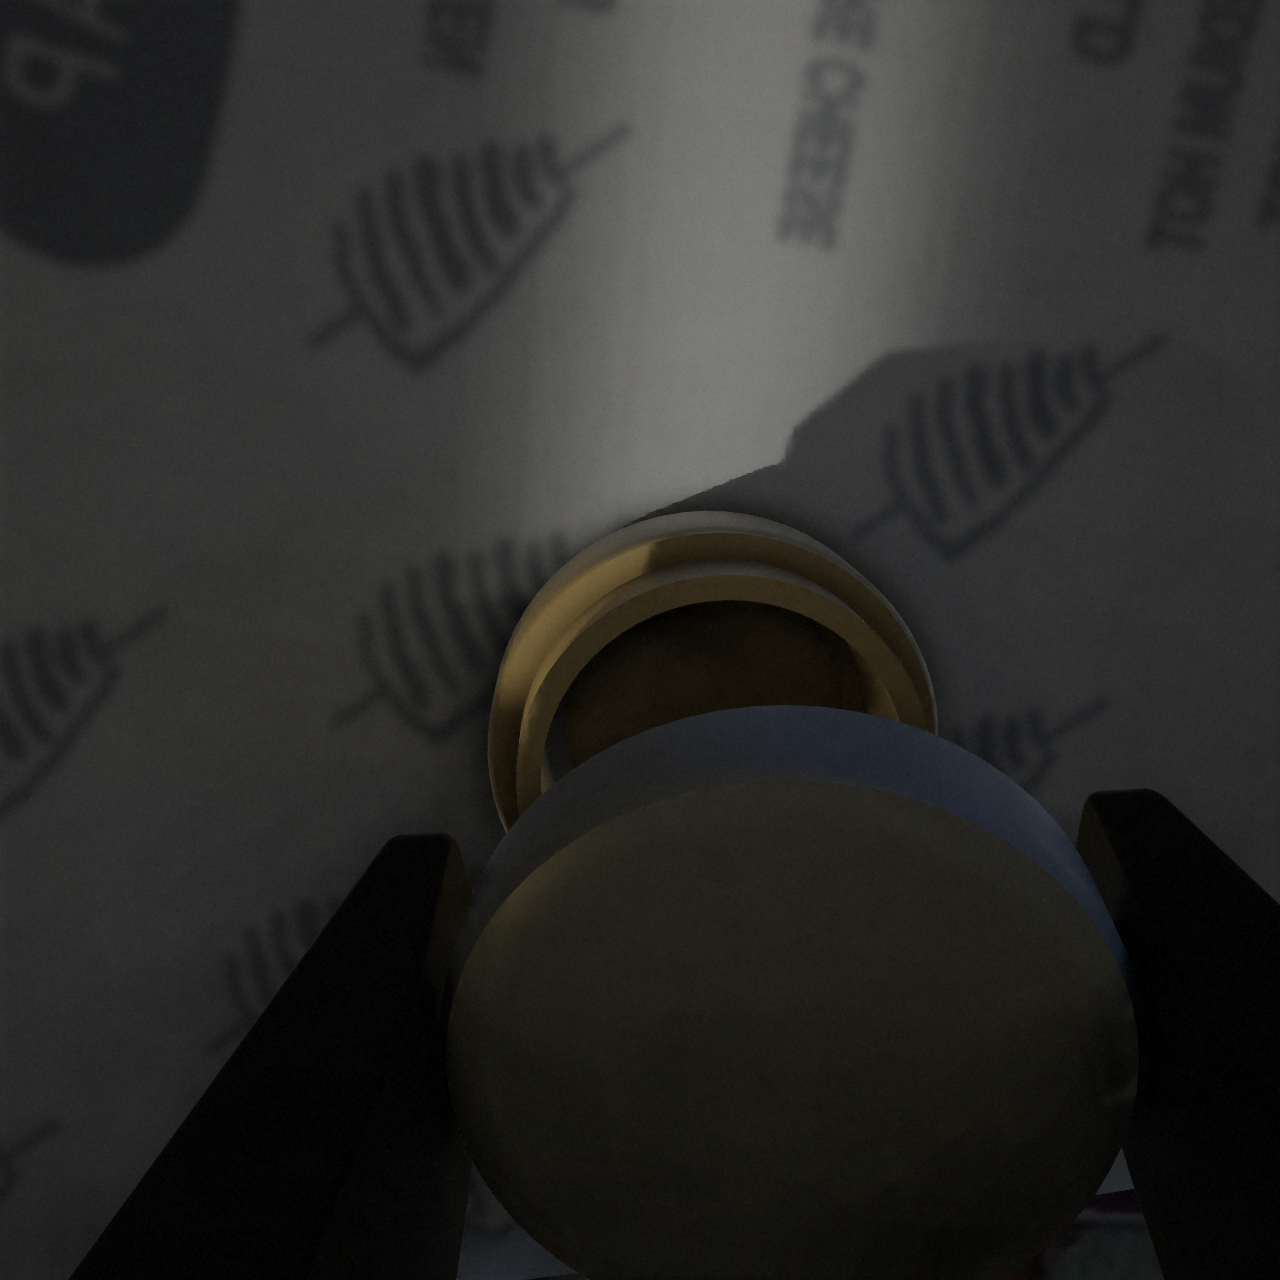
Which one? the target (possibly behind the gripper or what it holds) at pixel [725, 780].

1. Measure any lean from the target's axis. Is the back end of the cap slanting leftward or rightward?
It slants leftward.

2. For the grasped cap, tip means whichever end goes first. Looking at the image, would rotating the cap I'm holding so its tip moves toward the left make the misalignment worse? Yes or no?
No

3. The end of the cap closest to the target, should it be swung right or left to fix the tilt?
It should be swung left.

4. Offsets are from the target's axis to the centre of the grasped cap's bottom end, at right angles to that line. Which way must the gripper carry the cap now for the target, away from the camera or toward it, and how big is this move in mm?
Toward the camera, 3.9 mm.

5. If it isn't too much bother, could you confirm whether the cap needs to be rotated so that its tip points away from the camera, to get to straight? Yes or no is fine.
Yes

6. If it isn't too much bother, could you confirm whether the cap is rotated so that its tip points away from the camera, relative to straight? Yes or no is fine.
No

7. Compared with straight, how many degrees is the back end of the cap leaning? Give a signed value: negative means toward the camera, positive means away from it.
+6.4°
